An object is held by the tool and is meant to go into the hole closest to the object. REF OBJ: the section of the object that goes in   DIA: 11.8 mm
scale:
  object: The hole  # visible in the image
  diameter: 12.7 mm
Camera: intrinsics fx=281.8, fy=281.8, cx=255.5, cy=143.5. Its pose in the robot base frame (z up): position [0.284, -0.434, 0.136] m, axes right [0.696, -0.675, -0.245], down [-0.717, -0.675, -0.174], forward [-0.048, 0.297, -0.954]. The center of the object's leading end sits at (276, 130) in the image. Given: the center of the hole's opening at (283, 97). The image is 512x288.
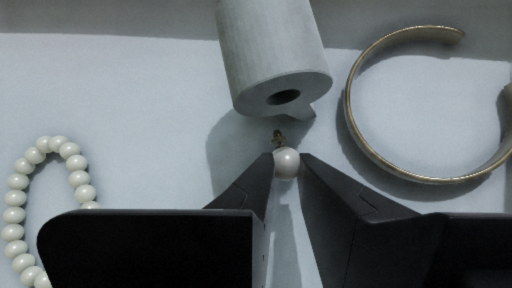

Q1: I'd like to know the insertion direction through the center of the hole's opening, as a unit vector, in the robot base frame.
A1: [0.52, 0.86, 0.00]

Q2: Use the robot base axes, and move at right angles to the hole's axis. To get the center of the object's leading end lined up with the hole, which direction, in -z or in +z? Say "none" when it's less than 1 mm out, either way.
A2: +z

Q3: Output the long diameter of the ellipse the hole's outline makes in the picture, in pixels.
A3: 36 px

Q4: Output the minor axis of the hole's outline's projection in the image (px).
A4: 13 px

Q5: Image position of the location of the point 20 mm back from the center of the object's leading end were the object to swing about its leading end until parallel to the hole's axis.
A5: (288, 179)

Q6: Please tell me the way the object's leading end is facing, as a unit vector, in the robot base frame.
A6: [0.49, 0.87, -0.07]

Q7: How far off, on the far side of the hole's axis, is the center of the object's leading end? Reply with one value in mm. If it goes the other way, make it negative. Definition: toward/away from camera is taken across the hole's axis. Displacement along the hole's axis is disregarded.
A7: +15

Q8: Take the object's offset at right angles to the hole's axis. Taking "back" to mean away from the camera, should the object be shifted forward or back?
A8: forward

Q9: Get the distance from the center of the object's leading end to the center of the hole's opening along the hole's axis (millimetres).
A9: 7 mm

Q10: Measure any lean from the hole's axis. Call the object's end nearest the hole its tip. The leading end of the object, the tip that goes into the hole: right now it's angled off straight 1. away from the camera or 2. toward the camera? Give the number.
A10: 1

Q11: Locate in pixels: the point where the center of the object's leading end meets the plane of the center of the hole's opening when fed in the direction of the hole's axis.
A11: (272, 114)

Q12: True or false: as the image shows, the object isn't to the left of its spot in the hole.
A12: False

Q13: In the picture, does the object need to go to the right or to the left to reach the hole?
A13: It needs to go to the right.

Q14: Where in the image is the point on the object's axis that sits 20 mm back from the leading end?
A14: (289, 178)

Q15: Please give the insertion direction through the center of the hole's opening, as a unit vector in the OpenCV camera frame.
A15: [-0.22, -0.95, 0.23]

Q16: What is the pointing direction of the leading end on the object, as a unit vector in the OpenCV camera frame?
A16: [-0.23, -0.93, 0.30]

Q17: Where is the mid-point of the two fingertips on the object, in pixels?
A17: (281, 165)
